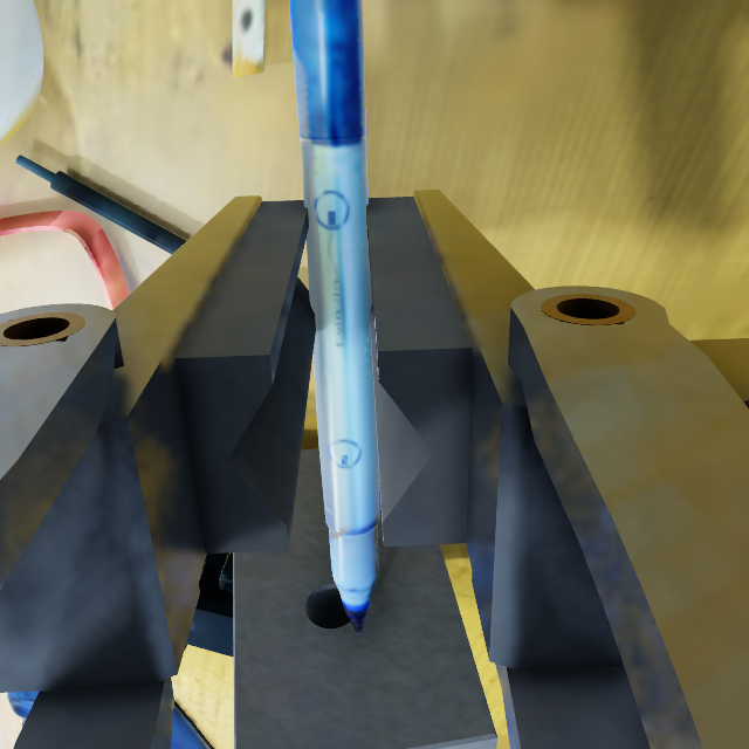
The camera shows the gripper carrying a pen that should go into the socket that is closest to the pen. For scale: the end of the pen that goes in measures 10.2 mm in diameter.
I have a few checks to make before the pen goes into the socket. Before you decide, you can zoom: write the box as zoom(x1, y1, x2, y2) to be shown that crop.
zoom(180, 429, 500, 749)
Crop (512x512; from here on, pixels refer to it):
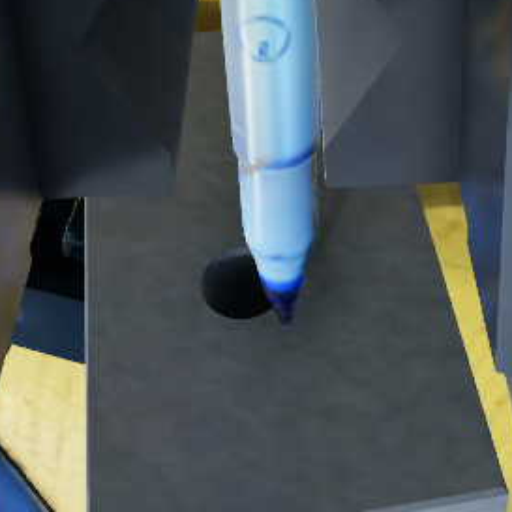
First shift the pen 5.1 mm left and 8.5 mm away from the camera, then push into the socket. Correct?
Not yet. Swing the pen's rear end 11° toward the camera, pivoting on its leading end. Then make that move, and guide it straight in.
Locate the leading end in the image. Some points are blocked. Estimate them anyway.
(286, 327)
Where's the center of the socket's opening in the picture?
(243, 282)
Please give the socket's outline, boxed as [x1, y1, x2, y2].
[200, 247, 285, 319]
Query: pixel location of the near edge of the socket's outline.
(245, 319)
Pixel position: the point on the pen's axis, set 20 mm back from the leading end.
(279, 200)
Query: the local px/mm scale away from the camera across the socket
6.4
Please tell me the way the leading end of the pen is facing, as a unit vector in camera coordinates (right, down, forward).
[0.03, 0.90, 0.43]
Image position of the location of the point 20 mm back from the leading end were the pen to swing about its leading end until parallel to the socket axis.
(280, 224)
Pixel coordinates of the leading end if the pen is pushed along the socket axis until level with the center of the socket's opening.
(286, 335)
